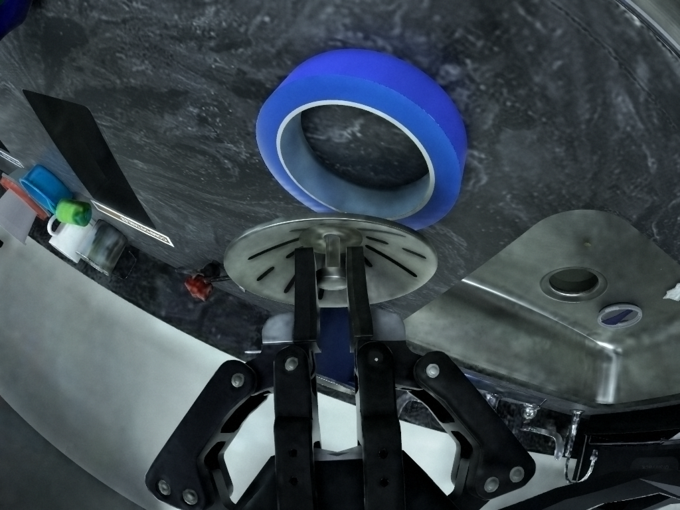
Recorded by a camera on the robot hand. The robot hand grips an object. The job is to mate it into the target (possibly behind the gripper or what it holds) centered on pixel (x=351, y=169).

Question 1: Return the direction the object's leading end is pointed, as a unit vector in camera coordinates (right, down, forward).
[-0.02, -0.90, 0.44]

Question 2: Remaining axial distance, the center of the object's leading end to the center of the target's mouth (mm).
38.7 mm

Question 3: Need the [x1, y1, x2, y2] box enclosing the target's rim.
[280, 104, 429, 218]

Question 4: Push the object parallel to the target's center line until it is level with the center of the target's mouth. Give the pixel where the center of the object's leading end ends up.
(358, 171)

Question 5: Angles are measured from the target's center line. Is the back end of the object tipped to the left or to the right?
right

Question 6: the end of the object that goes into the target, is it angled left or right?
left

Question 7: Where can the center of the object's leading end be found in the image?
(330, 236)

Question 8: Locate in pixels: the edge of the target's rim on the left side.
(280, 138)

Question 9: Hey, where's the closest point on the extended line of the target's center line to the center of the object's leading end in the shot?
(322, 233)

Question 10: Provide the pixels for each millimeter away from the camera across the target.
1.3

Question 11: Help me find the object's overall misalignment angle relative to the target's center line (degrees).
21
